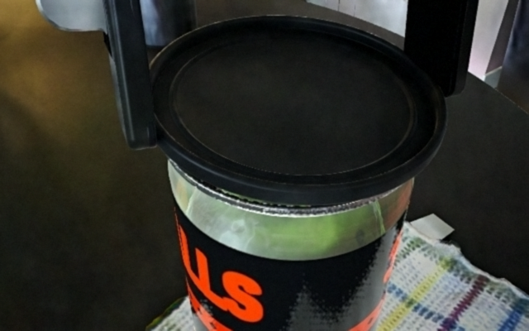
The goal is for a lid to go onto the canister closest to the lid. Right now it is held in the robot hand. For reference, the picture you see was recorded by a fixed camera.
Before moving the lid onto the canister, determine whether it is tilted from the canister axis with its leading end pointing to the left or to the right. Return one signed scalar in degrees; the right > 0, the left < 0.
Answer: -3

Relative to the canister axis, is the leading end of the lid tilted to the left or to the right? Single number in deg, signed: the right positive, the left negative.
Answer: -3

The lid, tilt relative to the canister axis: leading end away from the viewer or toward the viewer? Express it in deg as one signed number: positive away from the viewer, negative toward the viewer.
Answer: 1

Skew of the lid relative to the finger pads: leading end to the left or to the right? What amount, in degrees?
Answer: 0°
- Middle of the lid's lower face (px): [292, 100]
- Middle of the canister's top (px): [292, 114]
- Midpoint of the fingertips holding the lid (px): [299, 141]
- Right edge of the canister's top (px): [428, 119]
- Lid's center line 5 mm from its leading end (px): [294, 84]
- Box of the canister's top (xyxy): [158, 49, 427, 209]
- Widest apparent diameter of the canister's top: 270 px
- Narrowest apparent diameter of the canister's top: 160 px
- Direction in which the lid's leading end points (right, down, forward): [-0.06, 0.74, 0.67]
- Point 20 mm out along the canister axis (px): [295, 50]
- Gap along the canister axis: 4.8 mm
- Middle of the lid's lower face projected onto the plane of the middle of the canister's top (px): [292, 114]
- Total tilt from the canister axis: 3°
